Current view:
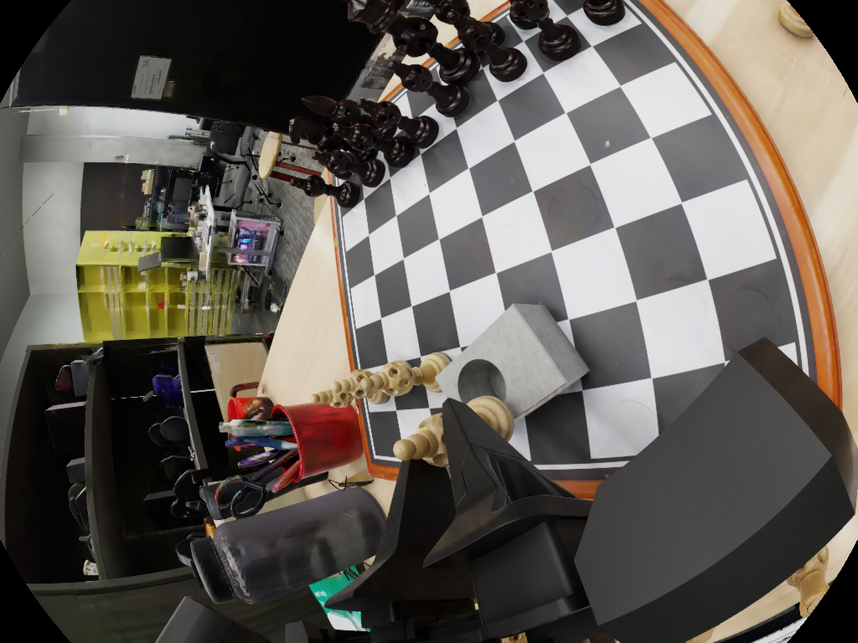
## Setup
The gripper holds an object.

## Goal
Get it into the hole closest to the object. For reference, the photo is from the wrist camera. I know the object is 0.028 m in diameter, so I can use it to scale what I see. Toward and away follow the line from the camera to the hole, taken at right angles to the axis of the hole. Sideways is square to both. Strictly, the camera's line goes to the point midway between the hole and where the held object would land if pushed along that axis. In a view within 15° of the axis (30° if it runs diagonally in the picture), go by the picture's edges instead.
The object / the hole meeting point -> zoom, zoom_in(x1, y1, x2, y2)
zoom_in(310, 280, 570, 540)
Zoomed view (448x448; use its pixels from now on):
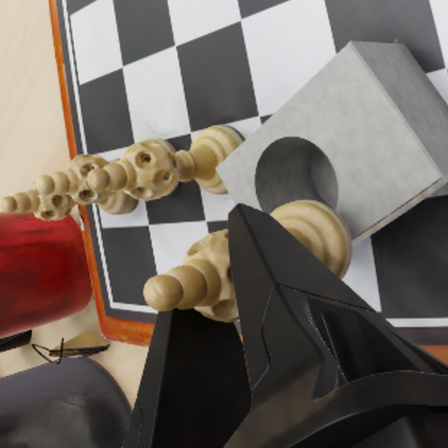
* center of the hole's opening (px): [294, 186]
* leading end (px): [311, 245]
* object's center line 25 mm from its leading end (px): [266, 262]
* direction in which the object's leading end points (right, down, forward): [0.62, 0.08, 0.78]
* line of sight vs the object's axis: 30°
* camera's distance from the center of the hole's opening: 17.4 cm
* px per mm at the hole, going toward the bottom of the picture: 3.3
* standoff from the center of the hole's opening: 4 mm
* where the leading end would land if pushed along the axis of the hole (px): [318, 242]
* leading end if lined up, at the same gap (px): [287, 189]
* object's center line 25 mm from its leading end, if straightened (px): [258, 269]
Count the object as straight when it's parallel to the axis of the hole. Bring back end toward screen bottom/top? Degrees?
Toward screen bottom, 2°
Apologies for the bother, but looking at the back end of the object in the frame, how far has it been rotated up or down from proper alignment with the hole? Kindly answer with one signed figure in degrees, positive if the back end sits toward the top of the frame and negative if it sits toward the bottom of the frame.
+2°
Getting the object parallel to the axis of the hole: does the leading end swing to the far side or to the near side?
near side
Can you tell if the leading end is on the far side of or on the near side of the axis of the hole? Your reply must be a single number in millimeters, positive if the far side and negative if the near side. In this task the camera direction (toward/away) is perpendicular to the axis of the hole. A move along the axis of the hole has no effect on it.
-1
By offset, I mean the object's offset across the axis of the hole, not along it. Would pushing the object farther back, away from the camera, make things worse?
No
